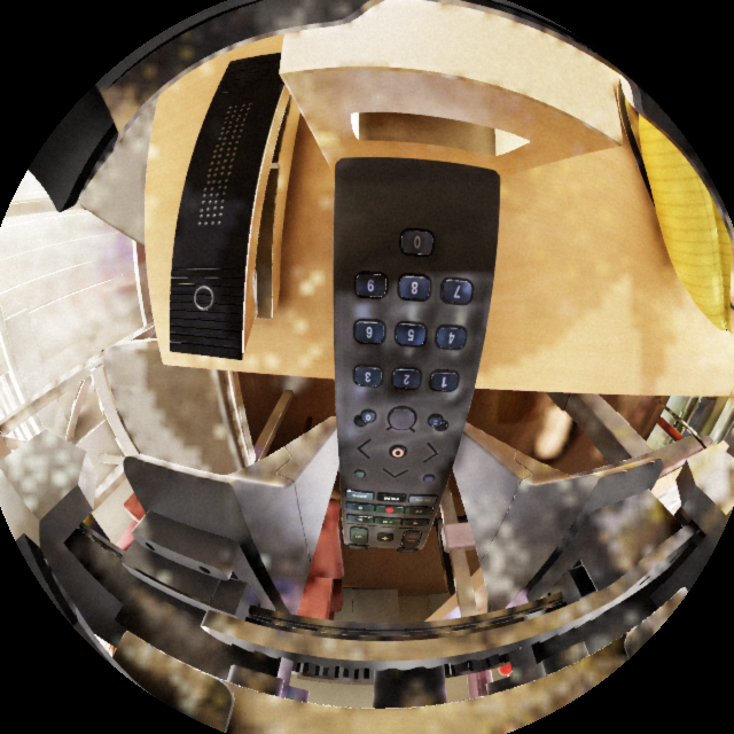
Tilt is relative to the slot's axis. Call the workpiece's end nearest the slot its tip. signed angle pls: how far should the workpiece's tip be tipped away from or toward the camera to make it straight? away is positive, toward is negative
-2°

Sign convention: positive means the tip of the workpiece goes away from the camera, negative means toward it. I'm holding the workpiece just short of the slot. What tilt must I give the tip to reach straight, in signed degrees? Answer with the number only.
-2

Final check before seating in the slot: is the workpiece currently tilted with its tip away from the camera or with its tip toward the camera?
It is tilted with its tip 2° away from the camera.

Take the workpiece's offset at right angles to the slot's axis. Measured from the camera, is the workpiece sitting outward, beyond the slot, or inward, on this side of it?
Outward

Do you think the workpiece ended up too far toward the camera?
No

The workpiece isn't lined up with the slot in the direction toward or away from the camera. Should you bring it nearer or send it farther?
Nearer

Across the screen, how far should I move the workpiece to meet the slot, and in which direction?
6 mm to the right
